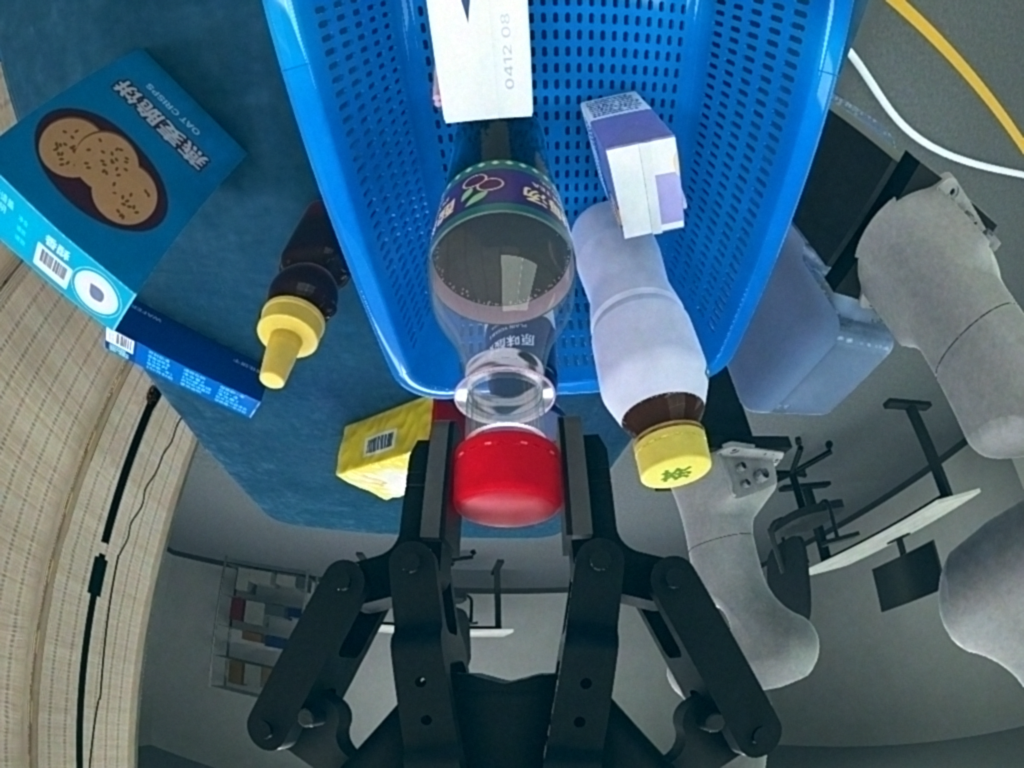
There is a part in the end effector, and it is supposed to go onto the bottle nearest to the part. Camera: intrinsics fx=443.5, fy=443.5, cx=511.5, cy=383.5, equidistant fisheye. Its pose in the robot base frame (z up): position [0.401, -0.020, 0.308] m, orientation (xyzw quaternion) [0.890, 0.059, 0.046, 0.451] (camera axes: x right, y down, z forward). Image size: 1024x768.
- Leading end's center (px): (507, 457)
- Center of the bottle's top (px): (506, 443)
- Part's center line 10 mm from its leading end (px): (507, 488)
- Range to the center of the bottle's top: 13.6 cm
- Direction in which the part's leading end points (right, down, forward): [-0.01, -0.79, 0.62]
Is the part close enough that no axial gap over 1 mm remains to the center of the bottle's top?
No
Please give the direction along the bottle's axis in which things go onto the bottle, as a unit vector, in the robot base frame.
[0.00, 0.00, -1.00]
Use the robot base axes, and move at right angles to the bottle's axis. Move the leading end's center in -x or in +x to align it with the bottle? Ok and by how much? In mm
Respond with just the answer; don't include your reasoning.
0.1 mm +x
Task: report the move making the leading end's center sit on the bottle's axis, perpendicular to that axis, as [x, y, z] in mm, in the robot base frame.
[0.1, -3.1, 0.0]
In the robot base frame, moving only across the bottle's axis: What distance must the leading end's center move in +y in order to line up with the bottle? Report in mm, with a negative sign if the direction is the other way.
-3.1
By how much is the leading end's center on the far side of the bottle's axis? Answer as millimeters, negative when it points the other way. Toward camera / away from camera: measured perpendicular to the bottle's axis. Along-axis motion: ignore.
-3.0
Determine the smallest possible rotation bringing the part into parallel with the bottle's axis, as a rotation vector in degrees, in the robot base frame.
[2, 1, 0]
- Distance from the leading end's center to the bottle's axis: 3.1 mm
